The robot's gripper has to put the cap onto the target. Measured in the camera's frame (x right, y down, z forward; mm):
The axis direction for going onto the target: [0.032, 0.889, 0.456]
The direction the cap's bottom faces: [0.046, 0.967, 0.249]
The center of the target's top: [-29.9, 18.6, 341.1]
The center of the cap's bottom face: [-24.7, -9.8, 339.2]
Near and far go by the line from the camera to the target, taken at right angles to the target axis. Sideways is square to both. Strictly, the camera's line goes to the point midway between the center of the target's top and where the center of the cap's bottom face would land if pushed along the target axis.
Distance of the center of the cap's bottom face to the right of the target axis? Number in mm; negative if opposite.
7
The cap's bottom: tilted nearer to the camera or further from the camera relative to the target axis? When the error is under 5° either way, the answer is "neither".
nearer
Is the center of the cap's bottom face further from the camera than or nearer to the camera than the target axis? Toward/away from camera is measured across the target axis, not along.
further
